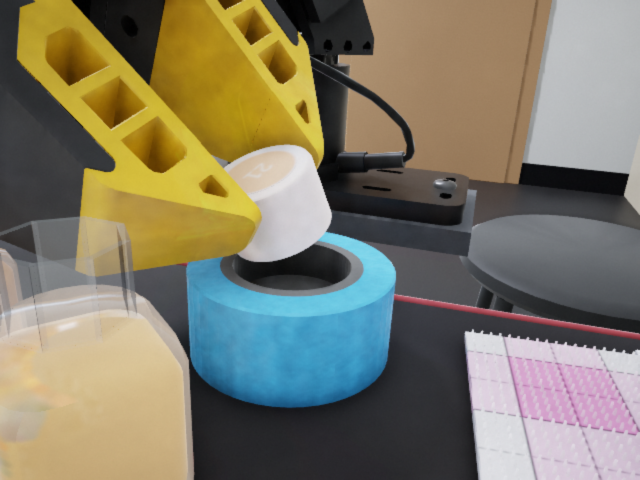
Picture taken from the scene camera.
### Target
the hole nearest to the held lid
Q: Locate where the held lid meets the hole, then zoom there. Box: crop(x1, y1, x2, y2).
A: crop(120, 110, 370, 360)
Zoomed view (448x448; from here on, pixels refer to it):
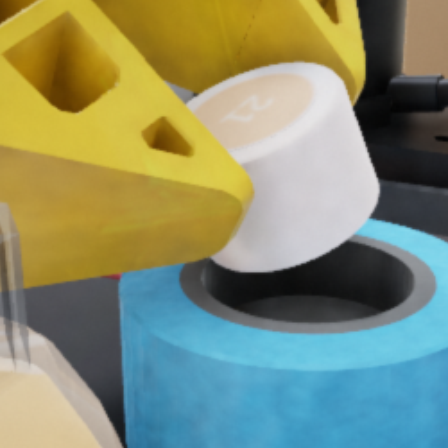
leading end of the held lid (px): [291, 213]
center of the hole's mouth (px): [309, 275]
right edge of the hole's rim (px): [414, 278]
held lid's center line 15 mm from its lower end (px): [257, 132]
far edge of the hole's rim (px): [309, 236]
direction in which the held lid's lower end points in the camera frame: [0.29, 0.77, 0.57]
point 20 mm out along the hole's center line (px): [312, 154]
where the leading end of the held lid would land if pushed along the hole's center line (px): [290, 276]
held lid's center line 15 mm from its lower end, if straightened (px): [293, 118]
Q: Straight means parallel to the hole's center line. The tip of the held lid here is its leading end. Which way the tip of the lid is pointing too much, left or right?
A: It points too much to the right.
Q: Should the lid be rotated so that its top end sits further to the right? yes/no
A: yes
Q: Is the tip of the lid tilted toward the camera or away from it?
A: away
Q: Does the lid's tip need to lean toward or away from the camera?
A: It needs to lean toward the camera.
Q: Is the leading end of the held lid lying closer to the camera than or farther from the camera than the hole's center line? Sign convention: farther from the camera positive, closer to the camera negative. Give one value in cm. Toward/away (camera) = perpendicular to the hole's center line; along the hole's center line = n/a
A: 0.0
